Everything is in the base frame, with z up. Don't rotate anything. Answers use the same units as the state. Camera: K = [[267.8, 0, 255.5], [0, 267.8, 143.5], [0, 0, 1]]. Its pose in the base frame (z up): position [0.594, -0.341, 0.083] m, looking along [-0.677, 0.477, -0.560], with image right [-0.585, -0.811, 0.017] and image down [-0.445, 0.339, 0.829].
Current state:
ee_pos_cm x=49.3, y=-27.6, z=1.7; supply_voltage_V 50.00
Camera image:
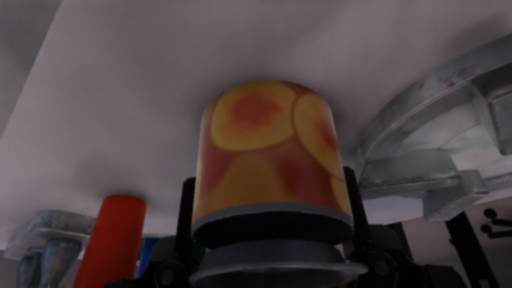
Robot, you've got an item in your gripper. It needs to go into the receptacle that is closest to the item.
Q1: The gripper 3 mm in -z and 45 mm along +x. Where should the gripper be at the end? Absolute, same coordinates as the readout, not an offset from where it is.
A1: x=53.8, y=-27.6, z=1.4
